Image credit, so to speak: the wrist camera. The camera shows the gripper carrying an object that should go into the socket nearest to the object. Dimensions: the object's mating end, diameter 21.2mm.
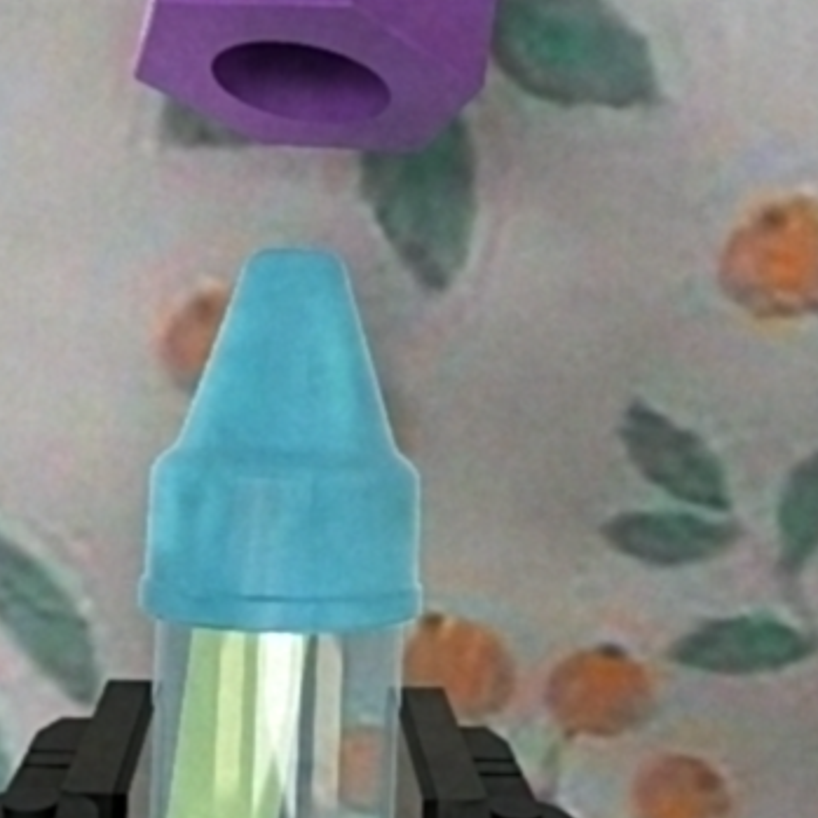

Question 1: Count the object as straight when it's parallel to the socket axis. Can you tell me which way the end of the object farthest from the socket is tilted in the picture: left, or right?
Right

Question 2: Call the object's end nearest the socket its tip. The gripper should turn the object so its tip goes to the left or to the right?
So the tip goes to the right.

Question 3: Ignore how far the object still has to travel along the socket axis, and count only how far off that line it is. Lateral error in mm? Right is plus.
2.8 mm

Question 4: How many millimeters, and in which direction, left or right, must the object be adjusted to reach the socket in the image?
2.8 mm, left

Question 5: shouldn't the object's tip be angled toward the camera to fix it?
no

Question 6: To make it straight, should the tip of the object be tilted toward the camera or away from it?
The tip should be tilted 10.4° away from the camera.
